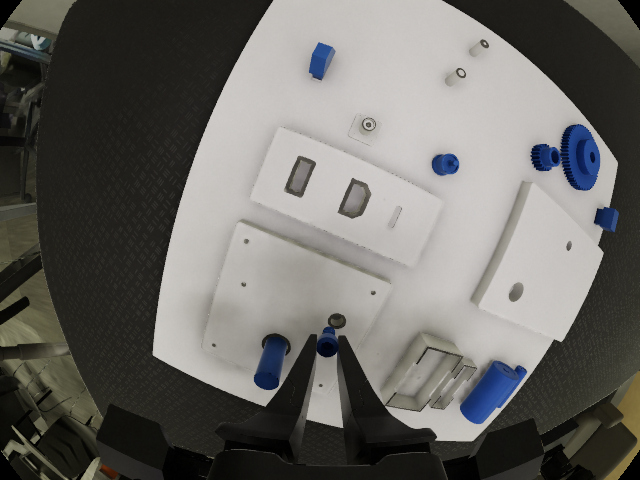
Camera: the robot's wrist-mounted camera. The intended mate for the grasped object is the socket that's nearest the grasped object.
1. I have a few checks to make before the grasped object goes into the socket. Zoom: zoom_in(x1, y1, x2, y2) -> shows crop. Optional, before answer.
zoom_in(280, 290, 380, 390)
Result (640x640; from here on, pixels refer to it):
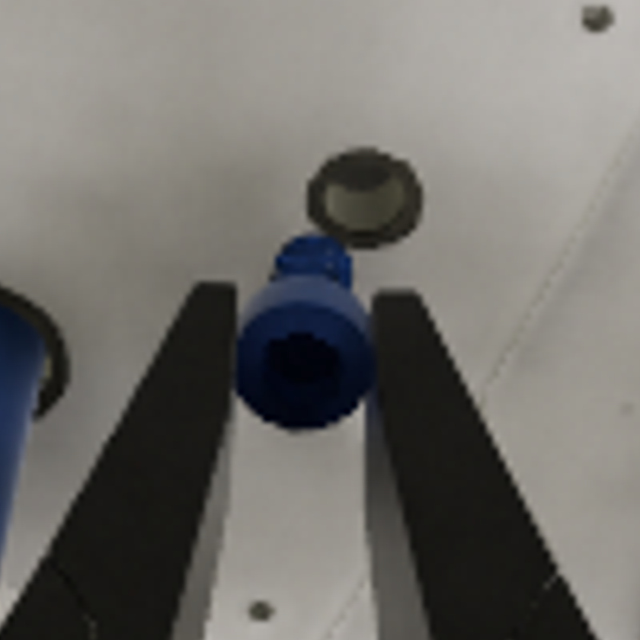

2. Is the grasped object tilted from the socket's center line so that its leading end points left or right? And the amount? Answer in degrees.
3° right

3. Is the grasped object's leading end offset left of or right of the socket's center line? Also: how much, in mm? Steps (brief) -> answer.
Leading end at (313, 268), socket at (364, 200)
Gap along the axis ≈ 8.9 mm
Pushed straight in, it lands at (311, 225)
Its miss has a component of 54.7 px left
Scale that way ≈ 9.22 px/mm
Offset = 54.7 / 9.22 = 5.9 mm
Final answer: 5.9 mm left

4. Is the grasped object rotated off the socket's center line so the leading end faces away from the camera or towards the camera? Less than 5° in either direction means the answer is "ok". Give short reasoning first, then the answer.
Leading end at (313, 268)
20 mm back along its center line: (305, 337)
If it were straight, that would be at (317, 378)
The difference has a component of 38.8 px towards the camera
At about 8.56 px/mm, that's 38.8 / 8.56 = 4.5 mm
Its rear end leans asin(4.5 / 20) = 13° that way, so its leading end points away from the camera
Final answer: away

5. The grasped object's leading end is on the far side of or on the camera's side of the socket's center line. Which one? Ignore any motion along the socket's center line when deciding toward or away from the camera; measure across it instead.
far side
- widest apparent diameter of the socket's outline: 82 px
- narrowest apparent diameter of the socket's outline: 69 px
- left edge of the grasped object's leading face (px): (273, 270)
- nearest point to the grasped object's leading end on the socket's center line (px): (369, 242)
